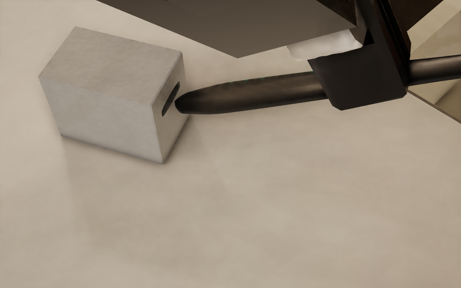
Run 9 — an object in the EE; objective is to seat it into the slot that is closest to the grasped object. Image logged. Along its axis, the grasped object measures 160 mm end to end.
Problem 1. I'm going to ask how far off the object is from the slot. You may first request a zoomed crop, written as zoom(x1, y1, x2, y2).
zoom(110, 40, 290, 220)
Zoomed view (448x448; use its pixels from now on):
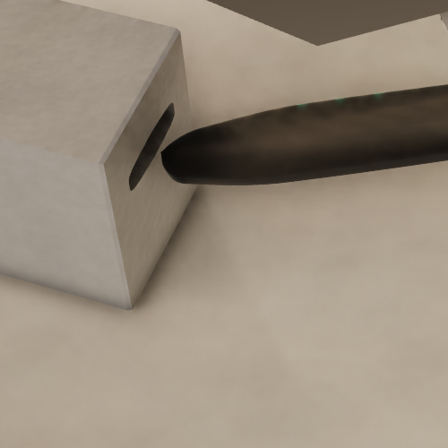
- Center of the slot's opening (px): [152, 146]
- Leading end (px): [165, 159]
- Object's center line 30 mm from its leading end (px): [375, 130]
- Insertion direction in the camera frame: [-0.94, -0.25, 0.24]
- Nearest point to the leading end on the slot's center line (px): [164, 149]
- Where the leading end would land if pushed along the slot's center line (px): [153, 156]
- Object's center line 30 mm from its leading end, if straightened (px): [385, 216]
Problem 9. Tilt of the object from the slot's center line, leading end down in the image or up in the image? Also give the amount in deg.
Down, 19.2°
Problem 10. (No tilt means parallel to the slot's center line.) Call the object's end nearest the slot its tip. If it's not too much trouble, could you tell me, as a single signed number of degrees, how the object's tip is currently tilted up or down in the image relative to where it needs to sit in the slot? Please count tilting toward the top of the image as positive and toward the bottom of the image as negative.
-19.2°
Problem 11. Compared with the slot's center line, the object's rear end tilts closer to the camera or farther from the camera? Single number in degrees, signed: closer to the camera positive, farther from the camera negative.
14.0
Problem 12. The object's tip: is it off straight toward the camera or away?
Away, by 14.0°.
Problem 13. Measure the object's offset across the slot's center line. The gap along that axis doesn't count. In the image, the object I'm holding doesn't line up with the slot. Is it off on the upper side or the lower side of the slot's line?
lower
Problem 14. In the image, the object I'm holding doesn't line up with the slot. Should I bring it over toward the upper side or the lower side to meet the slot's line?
upper
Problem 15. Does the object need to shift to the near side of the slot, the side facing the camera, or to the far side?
near
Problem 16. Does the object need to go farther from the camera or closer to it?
Closer to the camera, by 1 mm.
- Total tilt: 23.7°
